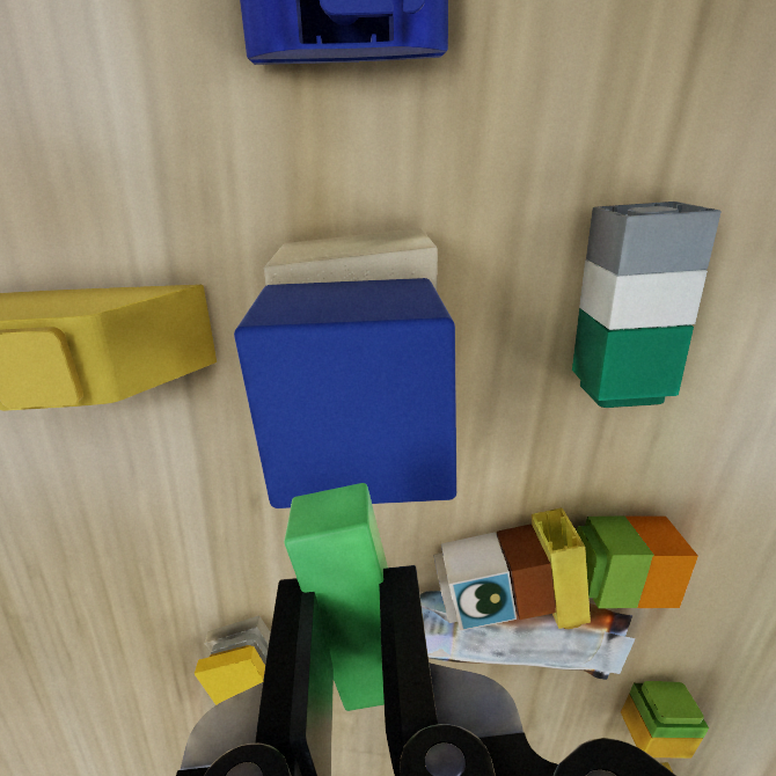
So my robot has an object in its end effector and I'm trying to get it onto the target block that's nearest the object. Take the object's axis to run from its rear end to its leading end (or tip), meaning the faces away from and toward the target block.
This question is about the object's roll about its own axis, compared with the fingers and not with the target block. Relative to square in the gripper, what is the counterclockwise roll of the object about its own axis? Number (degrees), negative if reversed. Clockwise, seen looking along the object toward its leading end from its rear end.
5
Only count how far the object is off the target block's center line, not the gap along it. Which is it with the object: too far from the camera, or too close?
Too far from the camera, 22 mm.
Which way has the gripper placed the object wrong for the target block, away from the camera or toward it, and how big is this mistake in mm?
Away from the camera, 22 mm.
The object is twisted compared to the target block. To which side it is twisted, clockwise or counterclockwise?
Counterclockwise
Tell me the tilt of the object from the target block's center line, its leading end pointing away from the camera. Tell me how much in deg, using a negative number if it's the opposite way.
0
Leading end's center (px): (355, 579)
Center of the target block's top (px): (354, 424)
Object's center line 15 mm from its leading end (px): (355, 629)
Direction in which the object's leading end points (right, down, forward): [-0.04, -0.51, 0.86]
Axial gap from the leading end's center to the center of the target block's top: 34 mm
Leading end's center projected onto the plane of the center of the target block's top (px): (353, 496)
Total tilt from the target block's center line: 0°
